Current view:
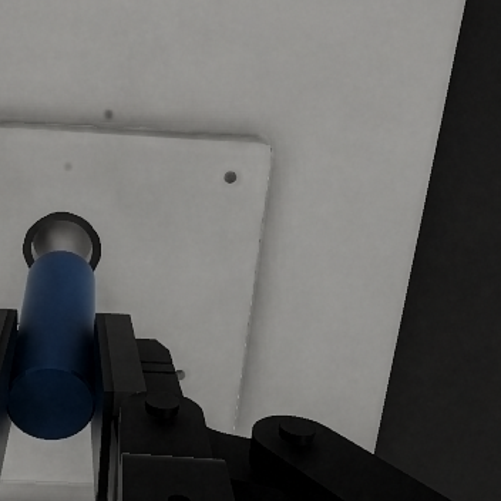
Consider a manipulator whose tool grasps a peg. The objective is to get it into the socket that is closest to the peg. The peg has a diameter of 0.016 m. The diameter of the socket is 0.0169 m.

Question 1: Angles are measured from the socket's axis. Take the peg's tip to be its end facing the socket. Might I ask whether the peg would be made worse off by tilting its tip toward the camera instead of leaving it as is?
Yes
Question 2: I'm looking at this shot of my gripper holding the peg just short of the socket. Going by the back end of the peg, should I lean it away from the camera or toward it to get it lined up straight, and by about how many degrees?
Toward the camera, 4°
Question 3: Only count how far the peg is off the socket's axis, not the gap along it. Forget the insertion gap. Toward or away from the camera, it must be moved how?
Away from the camera
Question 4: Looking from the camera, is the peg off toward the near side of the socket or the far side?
Near side
